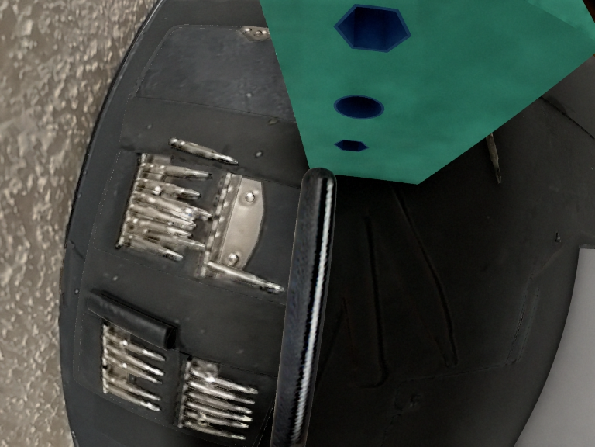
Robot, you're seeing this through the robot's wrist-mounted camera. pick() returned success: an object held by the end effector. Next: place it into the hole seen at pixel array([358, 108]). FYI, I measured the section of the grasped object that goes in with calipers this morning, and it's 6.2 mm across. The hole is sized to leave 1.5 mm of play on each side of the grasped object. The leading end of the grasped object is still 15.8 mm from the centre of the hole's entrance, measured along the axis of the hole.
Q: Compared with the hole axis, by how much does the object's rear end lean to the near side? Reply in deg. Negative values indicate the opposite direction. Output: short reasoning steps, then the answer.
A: Leading end at (321, 166)
30 mm back along its center line: (300, 350)
If it were straight, that would be at (298, 357)
The difference has a component of 6.7 px to the far side
At about 2.41 px/mm, that's 6.7 / 2.41 = 2.8 mm
Its rear end leans asin(2.8 / 30) = 5° that way, so its leading end points to the near side
Answer: -5
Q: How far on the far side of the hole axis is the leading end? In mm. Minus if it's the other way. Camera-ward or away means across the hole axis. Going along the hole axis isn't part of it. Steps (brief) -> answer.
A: Leading end at (321, 166), hole at (358, 108)
Gap along the axis ≈ 15.8 mm
Pushed straight in, it lands at (329, 80)
Its miss has a component of 24.8 px to the near side
Scale that way ≈ 2.65 px/mm
Offset = 24.8 / 2.65 = 9.4 mm
Answer: -9.4
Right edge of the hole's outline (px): (381, 110)
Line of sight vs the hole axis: 62 deg
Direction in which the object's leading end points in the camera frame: [0.10, -0.99, -0.04]
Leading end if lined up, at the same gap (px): (353, 183)
